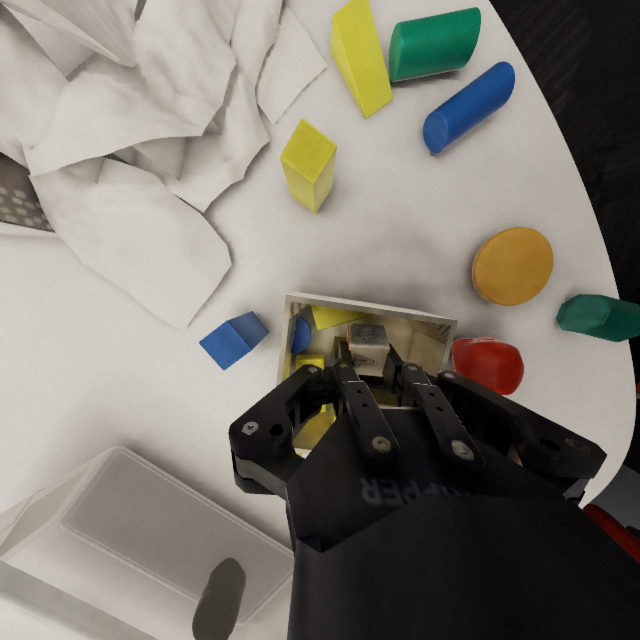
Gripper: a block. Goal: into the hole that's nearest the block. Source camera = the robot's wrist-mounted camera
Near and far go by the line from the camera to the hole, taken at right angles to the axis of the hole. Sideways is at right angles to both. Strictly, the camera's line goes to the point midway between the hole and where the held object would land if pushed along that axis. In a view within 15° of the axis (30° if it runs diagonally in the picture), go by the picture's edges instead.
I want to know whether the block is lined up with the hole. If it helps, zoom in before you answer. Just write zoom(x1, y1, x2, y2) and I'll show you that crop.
zoom(320, 310, 420, 410)
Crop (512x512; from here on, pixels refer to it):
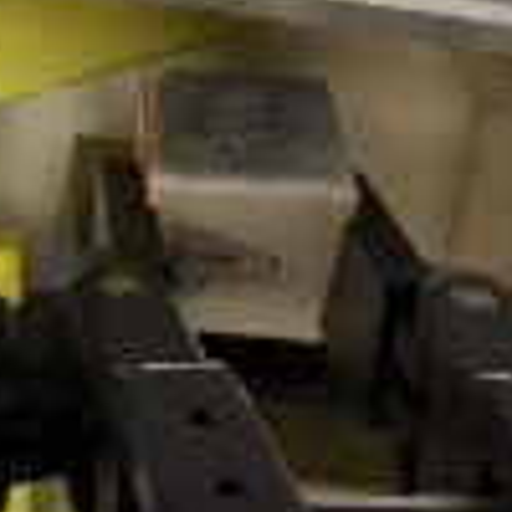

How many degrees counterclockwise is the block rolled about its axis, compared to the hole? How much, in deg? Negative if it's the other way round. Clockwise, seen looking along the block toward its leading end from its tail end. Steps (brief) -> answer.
Across its leading end, its midline runs from [129, 260] to [307, 275]
Matched to the hole, that would run from [129, 263] to [307, 272]
So it's rolled about 3° clockwise
=> -3

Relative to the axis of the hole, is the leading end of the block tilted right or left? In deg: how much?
9° right

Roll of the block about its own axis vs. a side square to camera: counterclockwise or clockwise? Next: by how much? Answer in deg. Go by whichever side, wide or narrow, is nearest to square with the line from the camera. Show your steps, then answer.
Across its leading end, its midline runs from [129, 260] to [307, 275]
Square to the camera, that would run from [130, 249] to [308, 287]
So it's rolled about 11° counterclockwise
=> 11° counterclockwise

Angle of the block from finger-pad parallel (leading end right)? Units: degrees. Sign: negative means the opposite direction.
0

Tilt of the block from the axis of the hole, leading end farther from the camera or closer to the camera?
closer

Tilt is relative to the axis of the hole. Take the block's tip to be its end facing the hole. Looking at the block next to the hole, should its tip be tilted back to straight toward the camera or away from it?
Its tip should be tilted back away from the camera.

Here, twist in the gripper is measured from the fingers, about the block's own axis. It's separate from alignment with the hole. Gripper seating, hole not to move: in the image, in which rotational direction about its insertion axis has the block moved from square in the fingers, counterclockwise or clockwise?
Clockwise
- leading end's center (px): [217, 268]
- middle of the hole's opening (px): [212, 287]
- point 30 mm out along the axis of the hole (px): [260, 172]
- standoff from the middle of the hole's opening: 4.7 mm
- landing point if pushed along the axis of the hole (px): [211, 284]
